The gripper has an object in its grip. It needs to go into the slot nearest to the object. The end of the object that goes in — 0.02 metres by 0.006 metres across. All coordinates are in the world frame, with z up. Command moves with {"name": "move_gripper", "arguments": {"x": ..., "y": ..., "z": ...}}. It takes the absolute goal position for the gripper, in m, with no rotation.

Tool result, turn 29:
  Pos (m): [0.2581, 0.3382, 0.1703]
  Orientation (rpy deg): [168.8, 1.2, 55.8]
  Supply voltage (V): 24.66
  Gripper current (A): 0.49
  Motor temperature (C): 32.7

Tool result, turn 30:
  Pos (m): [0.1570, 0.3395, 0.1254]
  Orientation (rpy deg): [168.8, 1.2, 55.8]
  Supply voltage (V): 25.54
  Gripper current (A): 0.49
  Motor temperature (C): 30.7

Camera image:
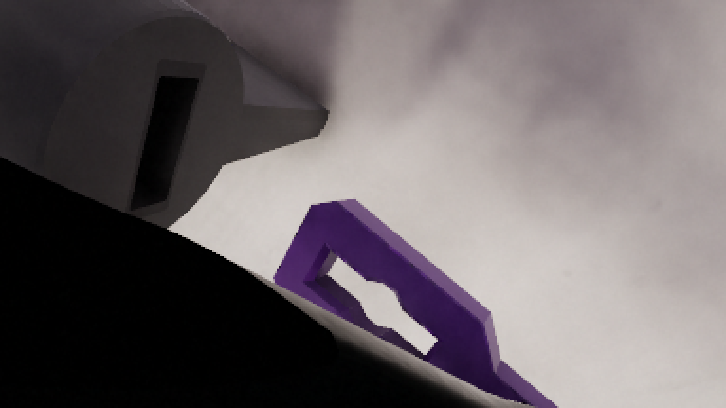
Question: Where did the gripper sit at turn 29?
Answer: [0.2581, 0.3382, 0.1703]
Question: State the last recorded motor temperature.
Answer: 30.7 C
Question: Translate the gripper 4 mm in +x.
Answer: {"name": "move_gripper", "arguments": {"x": 0.1610, "y": 0.3395, "z": 0.1254}}
